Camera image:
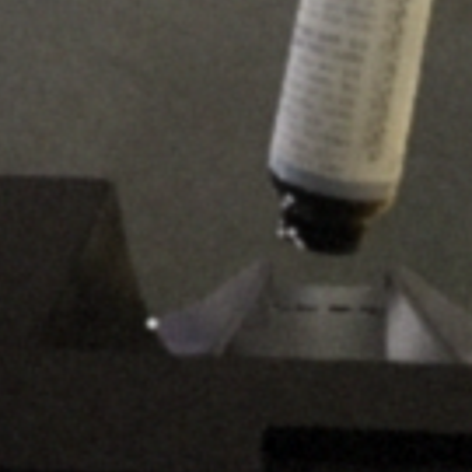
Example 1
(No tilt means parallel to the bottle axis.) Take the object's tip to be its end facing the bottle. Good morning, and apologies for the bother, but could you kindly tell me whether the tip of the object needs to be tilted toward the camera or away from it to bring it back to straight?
Toward
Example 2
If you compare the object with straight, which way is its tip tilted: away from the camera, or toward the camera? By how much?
Away from the camera, 23 degrees
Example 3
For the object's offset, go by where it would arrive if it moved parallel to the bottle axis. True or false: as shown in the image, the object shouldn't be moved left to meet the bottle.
False
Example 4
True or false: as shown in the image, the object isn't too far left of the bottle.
True
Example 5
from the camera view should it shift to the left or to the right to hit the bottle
to the left
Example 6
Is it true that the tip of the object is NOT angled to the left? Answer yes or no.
no
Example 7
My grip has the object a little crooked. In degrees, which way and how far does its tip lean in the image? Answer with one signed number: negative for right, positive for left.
10°
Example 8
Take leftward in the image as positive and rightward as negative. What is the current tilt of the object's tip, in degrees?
10°
